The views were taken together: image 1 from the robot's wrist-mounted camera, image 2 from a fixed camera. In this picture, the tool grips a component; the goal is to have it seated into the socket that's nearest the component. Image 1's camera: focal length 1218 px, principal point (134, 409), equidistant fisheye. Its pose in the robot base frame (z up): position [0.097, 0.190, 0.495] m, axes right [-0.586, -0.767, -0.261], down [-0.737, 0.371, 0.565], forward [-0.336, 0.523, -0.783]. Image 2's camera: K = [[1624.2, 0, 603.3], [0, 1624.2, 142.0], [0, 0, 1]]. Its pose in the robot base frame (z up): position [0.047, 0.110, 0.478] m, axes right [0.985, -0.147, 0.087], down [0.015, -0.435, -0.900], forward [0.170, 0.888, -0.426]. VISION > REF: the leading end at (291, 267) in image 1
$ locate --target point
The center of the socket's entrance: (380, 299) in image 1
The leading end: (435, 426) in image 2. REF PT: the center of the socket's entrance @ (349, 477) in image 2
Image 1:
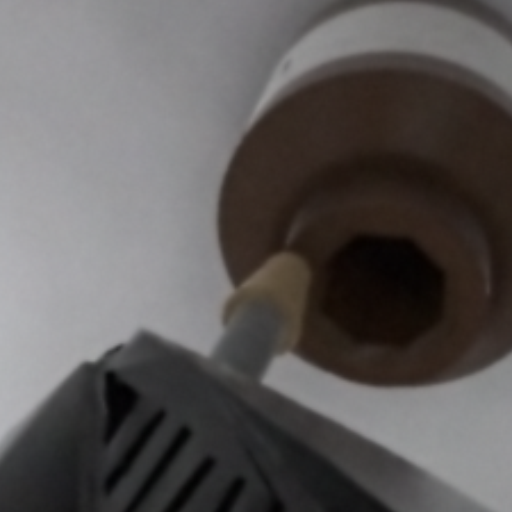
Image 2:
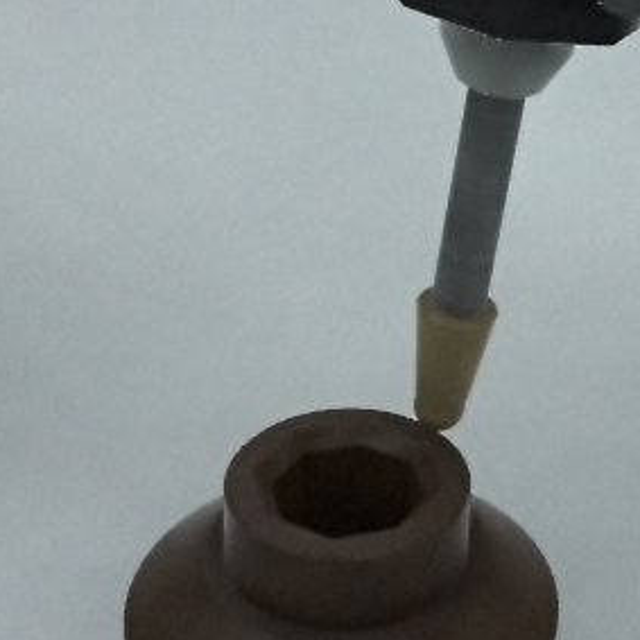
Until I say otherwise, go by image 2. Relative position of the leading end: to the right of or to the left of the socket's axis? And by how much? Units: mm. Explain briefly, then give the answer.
Leading end at (435, 426), socket at (349, 477)
Gap along the axis ≈ 1.5 mm
Pushed straight in, it lands at (435, 439)
Its miss has a component of 84.2 px right
Scale that way ≈ 10.97 px/mm
Offset = 84.2 / 10.97 = 7.7 mm
So: right, 7.7 mm
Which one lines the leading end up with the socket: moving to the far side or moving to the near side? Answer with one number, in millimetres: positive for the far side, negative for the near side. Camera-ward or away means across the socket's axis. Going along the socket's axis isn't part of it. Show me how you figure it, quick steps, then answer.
Image 2: leading end at (435, 426), socket at (349, 477)
Image 1: leading end at (291, 267), socket at (380, 299)
Let g be the gap along the axis, d the offset away from image 2's camera, and s the offset to the right in image 2
s ≈ 7.7 mm
In image 2 it looks 4.6 mm out along the axis: 0.8 g + 0.61 d - 0.02 s = 4.6
In image 1 it looks -9.4 mm across the axis (right is positive): -0.8 d - 0.61 s = -9.4
Solving: g = 1.5 mm, d = 5.9 mm
So: -5.9
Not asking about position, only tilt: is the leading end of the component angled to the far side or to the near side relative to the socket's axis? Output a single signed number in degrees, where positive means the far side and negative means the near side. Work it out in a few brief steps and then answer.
Leading end at (435, 426)
30 mm back along its center line: (488, 138)
If it were straight, that would be at (450, 136)
The difference has a component of 1.4 px to the far side
At about 5.03 px/mm, that's 1.4 / 5.03 = 0.3 mm
Its back end leans asin(0.3 / 30) = 1° that way, so its leading end points to the near side
So: -1
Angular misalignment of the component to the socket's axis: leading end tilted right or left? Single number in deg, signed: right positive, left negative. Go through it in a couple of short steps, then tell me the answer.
Leading end at (435, 426)
30 mm back along its center line: (488, 138)
If it were straight, that would be at (450, 136)
The difference has a component of 37.8 px right
At about 11.7 px/mm, that's 37.8 / 11.7 = 3.2 mm
Its back end leans asin(3.2 / 30) = 6° that way, so its leading end points left
So: -6
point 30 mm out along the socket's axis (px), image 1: (345, 479)
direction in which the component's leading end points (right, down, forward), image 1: [0.33, -0.48, 0.81]
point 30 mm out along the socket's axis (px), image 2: (356, 180)
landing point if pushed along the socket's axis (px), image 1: (294, 260)
